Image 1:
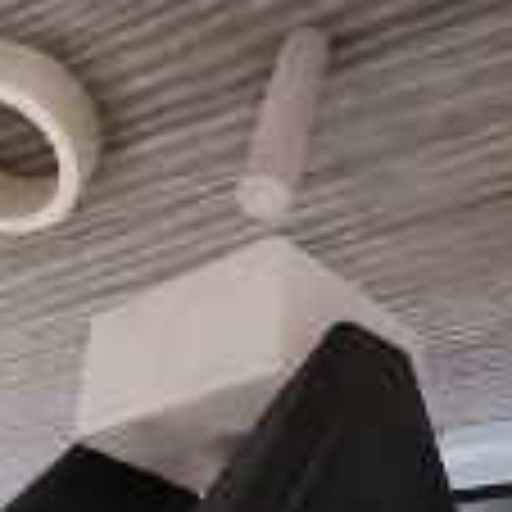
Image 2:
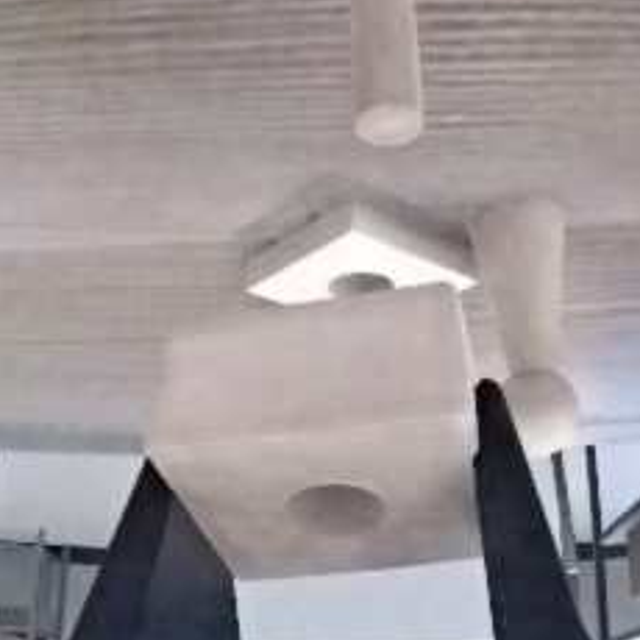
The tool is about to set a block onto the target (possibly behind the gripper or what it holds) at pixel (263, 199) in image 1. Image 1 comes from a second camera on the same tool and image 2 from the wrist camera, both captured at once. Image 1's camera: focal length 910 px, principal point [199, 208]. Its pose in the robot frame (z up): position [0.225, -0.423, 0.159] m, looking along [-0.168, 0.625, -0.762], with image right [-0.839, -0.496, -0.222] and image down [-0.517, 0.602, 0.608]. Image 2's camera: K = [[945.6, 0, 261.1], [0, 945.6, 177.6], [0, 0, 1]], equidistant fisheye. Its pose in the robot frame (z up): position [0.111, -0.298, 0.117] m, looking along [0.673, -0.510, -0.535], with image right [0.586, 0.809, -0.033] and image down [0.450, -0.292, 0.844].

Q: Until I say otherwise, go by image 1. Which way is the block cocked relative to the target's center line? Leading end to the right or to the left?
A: Left

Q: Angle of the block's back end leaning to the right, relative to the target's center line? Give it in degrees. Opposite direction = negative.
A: +11

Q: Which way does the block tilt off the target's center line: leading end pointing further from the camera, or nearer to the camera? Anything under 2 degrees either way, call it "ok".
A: Nearer

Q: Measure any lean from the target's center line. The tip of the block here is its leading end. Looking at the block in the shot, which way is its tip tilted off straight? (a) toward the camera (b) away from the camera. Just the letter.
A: a

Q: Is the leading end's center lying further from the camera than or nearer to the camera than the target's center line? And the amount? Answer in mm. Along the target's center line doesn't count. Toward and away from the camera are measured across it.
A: 6.0 mm nearer
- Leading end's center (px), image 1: [256, 328]
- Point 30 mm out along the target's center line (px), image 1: [223, 340]
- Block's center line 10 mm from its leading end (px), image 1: [254, 405]
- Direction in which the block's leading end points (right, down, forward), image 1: [0.06, -0.81, 0.59]
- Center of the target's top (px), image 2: [388, 127]
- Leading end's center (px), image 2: [337, 386]
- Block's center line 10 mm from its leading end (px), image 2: [336, 464]
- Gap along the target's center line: 32.1 mm
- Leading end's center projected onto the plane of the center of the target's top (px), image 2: [336, 140]
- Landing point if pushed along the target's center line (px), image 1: [294, 174]
